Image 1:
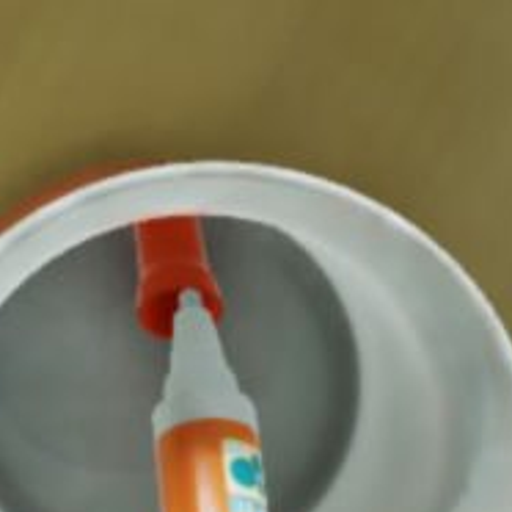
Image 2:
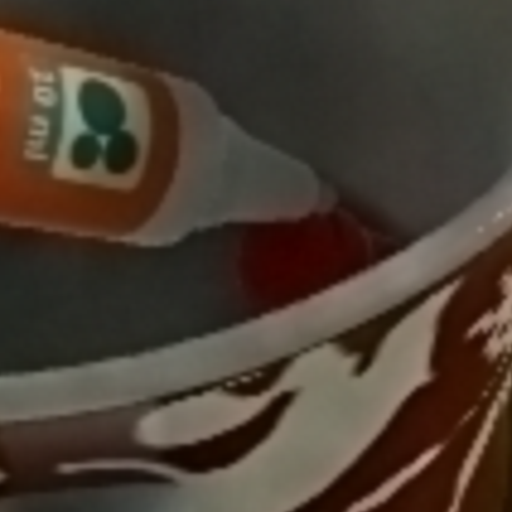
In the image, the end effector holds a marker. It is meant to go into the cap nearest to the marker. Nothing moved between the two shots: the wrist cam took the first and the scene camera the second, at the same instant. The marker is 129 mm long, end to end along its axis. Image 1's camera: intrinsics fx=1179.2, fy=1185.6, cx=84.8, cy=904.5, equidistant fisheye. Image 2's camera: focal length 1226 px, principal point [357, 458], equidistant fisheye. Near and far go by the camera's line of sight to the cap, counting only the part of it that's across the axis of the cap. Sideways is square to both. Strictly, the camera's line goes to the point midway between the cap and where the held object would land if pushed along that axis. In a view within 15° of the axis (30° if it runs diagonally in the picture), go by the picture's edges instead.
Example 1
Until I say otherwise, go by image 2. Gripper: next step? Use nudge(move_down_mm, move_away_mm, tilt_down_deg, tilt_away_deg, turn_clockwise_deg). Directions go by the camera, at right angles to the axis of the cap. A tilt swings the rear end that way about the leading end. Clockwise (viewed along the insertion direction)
nudge(7.5, 4.9, -5, -4, 0)
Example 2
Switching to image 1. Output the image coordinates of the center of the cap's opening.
[180, 313]
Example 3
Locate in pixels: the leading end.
[189, 292]
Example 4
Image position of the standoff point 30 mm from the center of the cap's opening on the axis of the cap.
[199, 446]
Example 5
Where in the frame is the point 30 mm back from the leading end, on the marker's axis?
[206, 441]
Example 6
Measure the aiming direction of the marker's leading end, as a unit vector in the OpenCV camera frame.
[-0.06, -0.99, 0.12]
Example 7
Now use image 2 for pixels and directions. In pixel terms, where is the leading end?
[327, 199]
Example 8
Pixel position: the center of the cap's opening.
[290, 255]
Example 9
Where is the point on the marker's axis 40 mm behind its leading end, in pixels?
[39, 135]
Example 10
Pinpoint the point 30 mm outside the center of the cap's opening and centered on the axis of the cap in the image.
[109, 198]
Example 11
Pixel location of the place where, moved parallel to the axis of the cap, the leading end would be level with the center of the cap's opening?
[343, 205]
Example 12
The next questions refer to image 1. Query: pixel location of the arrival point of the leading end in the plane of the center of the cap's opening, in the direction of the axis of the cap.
[187, 279]
